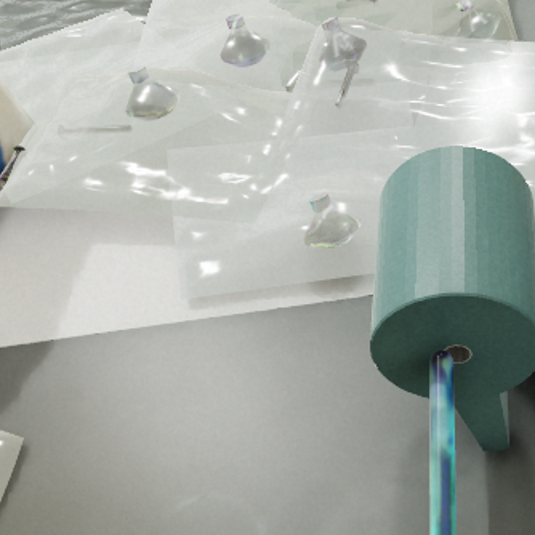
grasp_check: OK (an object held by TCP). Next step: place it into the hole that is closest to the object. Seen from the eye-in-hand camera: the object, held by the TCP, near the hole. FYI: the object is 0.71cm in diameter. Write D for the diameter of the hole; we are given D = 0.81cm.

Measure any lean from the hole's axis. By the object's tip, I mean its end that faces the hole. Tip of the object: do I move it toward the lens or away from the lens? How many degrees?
Away from the lens, 5°
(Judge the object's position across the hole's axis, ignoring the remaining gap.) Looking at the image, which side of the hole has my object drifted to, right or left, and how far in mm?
Left, 4.6 mm
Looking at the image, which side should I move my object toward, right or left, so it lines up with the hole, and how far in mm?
Right, 4.6 mm
